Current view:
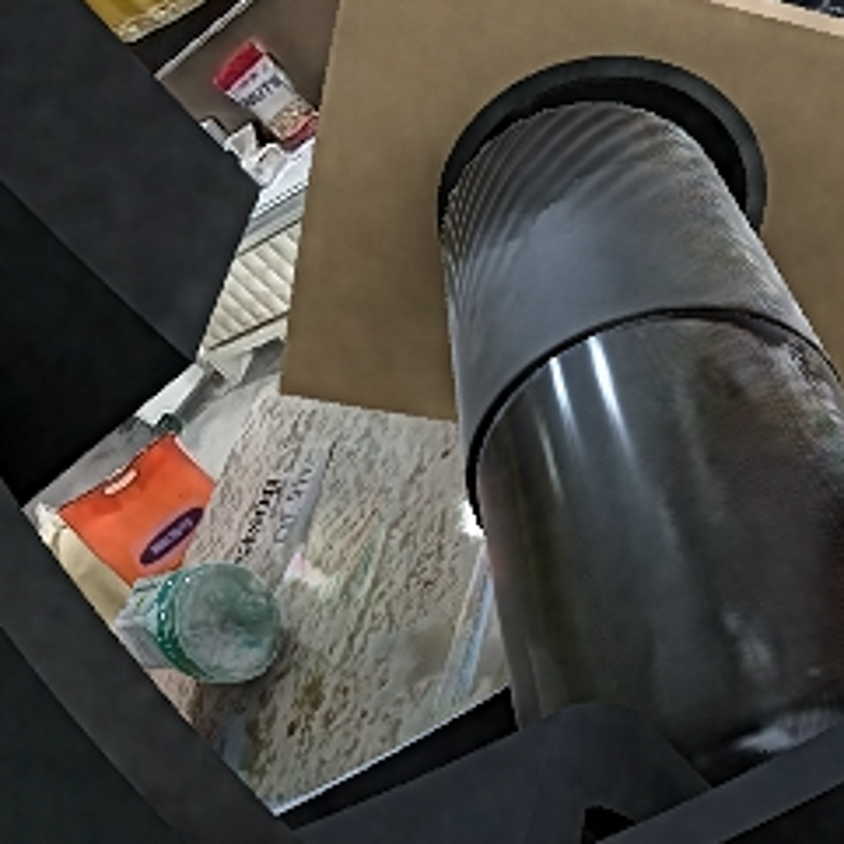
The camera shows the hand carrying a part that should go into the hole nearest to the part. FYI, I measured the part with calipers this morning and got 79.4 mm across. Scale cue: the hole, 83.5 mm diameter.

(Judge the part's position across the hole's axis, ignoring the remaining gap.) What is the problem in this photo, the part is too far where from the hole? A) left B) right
A
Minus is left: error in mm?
-7 mm
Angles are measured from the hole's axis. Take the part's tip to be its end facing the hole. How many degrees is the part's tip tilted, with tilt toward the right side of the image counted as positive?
-3°
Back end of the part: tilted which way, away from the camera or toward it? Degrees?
Toward the camera, 2°
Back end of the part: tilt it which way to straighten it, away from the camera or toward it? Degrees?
Away from the camera, 2°
